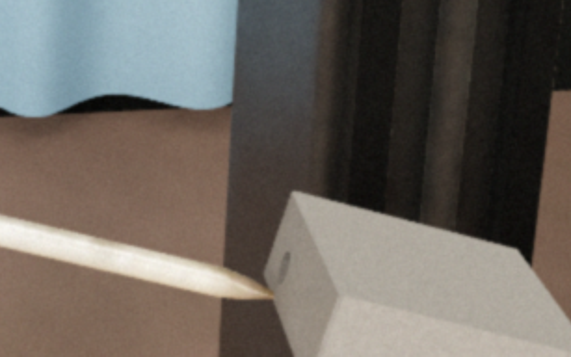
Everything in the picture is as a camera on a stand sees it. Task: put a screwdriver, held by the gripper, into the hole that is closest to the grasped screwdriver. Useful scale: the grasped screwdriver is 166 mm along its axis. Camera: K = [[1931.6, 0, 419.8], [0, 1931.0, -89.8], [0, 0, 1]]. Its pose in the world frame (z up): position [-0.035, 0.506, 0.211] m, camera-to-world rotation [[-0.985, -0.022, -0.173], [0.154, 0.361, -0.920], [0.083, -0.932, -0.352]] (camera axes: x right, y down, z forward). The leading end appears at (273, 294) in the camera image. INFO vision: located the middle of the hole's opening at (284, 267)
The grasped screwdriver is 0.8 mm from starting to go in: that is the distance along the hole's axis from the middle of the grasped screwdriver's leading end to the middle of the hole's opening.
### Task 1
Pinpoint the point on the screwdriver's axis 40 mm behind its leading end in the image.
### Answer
(35, 238)

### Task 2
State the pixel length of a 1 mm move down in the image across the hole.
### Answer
6.2

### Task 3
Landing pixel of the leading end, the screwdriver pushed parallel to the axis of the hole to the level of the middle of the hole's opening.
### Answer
(278, 295)

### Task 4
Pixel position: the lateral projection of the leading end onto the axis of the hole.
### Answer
(279, 266)

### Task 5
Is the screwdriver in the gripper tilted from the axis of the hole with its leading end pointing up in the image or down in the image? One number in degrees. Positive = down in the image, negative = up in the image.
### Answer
-1

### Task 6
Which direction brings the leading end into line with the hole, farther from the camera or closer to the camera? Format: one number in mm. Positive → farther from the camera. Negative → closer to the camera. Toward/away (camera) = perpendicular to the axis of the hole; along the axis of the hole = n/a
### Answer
+0.6

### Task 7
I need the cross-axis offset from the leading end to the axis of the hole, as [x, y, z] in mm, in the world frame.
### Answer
[-1.1, -2.8, 3.6]

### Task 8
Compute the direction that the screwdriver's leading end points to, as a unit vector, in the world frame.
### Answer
[-0.96, 0.00, -0.27]

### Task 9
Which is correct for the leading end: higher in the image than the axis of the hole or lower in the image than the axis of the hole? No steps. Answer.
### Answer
Lower

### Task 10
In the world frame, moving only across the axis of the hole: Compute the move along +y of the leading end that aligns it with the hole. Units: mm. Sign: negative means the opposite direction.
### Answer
-2.8
